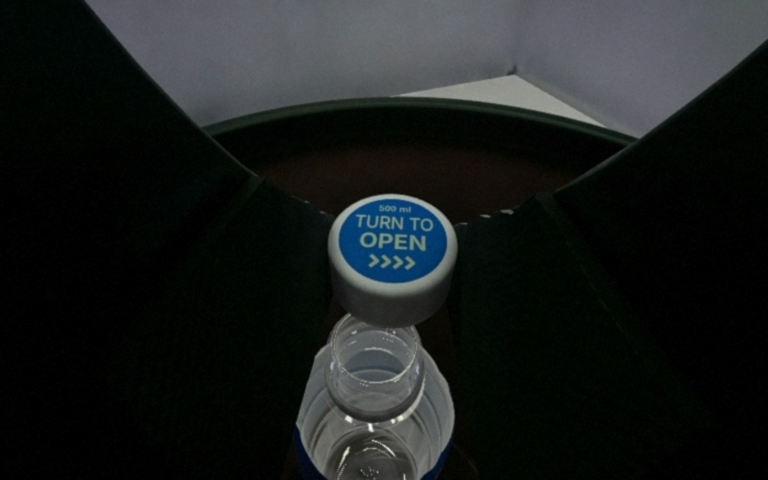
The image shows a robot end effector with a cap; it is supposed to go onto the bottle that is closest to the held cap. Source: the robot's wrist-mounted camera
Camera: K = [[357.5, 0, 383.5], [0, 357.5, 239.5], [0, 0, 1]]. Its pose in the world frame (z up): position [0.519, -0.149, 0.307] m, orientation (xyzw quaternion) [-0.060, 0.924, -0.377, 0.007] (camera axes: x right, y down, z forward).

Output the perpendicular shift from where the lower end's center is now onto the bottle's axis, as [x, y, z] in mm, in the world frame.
[2.4, 10.4, 0.0]

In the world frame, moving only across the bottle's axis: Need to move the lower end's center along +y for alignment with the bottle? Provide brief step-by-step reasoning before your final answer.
Move right ≈ -3.1 mm, along [-1.00, -0.07, 0.00]
Move farther from the camera ≈ -10.2 mm, along [0.07, -1.00, 0.00]
y: -3.1 × -0.07 + -10.2 × -1.0 = 10.4 mm
Final answer: yes

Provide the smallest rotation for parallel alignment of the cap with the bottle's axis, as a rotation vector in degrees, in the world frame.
[5, 0, 0]

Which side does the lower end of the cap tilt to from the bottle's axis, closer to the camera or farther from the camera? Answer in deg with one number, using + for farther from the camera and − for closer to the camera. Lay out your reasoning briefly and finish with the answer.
If it were straight, the cap would be seen about 39° from end-on
It's seen about 34° from end-on
Its top leans 39 - 34 = 5° closer to the camera, so its lower end points farther from the camera
Final answer: 5

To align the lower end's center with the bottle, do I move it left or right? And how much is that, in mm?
3.1 mm left

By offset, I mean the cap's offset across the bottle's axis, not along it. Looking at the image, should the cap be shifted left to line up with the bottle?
Yes

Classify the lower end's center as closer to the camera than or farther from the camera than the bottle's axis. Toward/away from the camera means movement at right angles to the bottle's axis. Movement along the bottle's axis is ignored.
farther

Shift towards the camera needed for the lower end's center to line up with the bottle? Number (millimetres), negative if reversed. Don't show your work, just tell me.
10.2

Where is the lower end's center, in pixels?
[390, 273]

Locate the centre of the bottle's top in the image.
[375, 341]

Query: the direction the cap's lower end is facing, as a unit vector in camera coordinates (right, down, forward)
[-0.02, 0.63, 0.78]

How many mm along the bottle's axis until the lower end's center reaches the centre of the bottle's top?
17.5 mm

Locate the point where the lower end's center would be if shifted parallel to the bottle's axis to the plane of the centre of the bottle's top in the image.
[388, 310]

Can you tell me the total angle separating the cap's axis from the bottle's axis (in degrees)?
5

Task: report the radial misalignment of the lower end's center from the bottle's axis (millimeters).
10.7
